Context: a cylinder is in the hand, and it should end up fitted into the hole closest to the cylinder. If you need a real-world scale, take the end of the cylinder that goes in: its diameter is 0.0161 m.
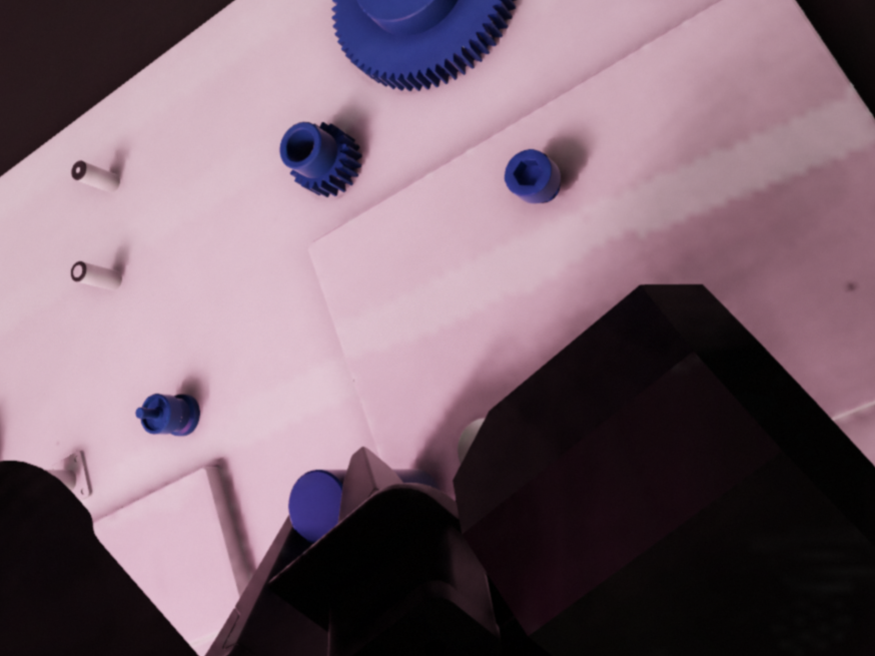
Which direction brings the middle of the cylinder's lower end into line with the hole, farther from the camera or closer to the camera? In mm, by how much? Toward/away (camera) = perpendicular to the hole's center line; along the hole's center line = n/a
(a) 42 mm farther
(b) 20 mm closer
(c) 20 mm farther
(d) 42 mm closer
b

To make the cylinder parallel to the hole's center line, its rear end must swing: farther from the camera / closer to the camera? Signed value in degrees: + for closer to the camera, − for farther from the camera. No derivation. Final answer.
1

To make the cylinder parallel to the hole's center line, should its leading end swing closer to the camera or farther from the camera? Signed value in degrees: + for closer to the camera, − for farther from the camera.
-1
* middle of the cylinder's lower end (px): (416, 499)
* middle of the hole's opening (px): (487, 449)
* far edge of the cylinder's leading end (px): (390, 499)
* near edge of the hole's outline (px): (517, 448)
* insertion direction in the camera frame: [0.47, 0.18, 0.86]
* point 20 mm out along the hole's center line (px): (458, 449)
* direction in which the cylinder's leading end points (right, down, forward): [0.49, 0.18, 0.85]
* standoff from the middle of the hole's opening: 4 mm
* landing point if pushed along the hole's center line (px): (421, 498)
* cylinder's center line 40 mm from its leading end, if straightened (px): (341, 505)
